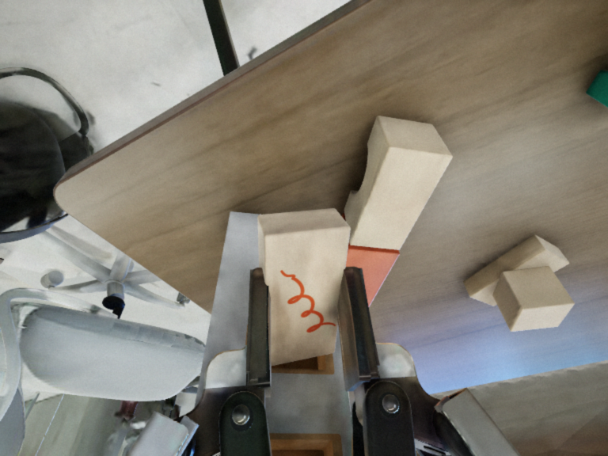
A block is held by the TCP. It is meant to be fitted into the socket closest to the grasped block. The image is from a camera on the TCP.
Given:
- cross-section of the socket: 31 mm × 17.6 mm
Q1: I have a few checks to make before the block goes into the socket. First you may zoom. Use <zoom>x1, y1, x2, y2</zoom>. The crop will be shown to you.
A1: <zoom>190, 200, 400, 410</zoom>
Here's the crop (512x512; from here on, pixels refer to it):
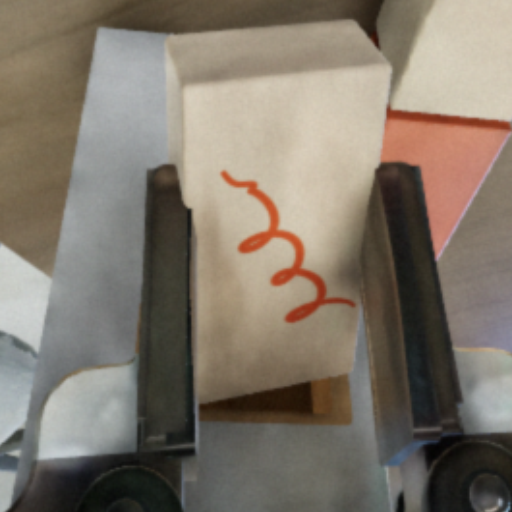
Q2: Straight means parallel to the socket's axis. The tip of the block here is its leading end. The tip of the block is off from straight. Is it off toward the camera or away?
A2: toward
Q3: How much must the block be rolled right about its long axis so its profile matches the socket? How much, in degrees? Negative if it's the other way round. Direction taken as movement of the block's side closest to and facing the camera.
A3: -12
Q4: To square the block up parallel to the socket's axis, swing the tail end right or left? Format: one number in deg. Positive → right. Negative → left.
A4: 11
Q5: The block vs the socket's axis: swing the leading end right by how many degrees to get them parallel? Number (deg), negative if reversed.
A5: -11
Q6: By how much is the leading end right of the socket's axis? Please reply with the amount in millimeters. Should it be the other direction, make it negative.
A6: 3
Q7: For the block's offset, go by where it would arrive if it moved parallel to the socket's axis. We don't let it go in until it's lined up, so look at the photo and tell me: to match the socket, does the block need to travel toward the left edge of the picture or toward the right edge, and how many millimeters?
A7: Toward the left edge, 3 mm
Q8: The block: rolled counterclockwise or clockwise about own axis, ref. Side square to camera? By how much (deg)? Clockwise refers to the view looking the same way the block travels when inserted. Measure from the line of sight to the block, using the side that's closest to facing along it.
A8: 17° counterclockwise
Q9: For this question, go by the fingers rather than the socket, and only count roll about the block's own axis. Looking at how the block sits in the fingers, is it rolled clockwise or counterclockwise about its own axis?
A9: counterclockwise
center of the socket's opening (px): (243, 360)
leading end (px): (262, 355)
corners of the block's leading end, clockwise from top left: (173, 337), (326, 309), (354, 374), (188, 408)
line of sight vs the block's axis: 41°
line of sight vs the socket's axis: 26°
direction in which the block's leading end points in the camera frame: [-0.04, 0.87, 0.49]
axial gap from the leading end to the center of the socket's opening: 4 mm
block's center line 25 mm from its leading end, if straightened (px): (287, 280)
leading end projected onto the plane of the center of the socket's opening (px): (259, 364)
